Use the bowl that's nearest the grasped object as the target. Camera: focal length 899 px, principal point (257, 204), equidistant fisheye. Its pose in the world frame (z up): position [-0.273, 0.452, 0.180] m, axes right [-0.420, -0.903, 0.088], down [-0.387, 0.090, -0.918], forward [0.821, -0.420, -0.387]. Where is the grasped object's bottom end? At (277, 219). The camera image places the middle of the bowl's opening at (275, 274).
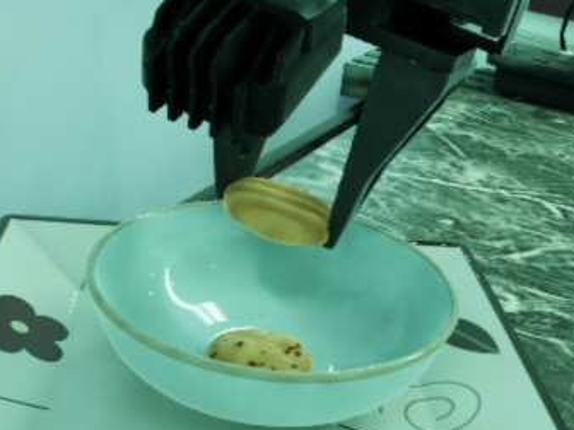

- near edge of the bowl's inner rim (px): (265, 371)
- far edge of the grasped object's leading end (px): (279, 198)
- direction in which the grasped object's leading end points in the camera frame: [-0.29, 0.88, 0.38]
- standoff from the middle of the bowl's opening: 12.0 mm
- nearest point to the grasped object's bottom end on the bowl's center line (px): (278, 241)
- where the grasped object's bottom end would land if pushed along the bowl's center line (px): (273, 250)
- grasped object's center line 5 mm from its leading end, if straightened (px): (278, 206)
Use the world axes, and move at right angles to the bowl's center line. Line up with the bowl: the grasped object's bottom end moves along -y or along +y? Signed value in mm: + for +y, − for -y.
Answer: +7.3
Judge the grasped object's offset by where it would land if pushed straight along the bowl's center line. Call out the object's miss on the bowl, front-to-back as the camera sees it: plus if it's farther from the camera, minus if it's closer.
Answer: +17.7 mm
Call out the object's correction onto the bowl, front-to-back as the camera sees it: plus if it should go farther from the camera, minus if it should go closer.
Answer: -17.7 mm
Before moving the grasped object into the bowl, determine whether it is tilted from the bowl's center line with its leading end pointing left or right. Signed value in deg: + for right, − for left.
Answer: -12
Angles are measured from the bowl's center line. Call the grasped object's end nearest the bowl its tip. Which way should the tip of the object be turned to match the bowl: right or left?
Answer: Right
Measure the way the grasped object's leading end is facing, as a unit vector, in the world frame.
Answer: [0.09, 0.18, -0.98]
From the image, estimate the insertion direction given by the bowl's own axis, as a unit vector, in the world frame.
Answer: [0.00, 0.00, -1.00]
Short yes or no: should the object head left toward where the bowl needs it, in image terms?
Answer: No
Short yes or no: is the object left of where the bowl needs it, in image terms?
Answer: Yes
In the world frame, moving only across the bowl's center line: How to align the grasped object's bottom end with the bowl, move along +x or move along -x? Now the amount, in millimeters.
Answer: -x, 16.2 mm
